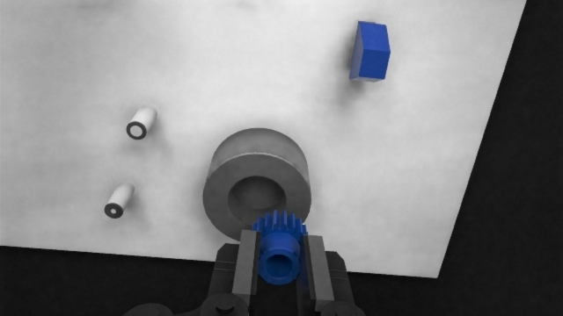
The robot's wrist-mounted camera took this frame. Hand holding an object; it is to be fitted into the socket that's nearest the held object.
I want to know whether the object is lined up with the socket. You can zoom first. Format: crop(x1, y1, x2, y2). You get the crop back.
crop(190, 140, 360, 310)
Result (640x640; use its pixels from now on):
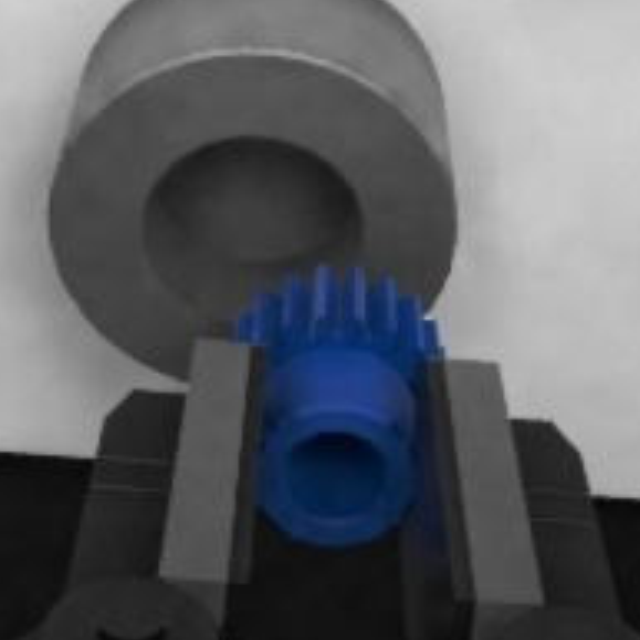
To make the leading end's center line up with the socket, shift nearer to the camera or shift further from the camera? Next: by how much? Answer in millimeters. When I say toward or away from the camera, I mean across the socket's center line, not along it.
7.0 mm nearer
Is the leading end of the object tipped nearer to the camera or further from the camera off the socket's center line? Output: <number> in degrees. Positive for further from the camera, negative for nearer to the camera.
6.2
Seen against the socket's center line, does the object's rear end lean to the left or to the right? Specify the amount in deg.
0.2° left
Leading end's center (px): (334, 362)
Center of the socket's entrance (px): (252, 232)
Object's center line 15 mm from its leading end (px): (335, 443)
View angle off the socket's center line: 32.5°
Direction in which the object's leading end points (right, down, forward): [-0.01, -0.36, 0.93]
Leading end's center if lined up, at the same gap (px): (247, 302)
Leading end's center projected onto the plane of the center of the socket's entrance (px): (334, 290)
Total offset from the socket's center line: 11.4 mm
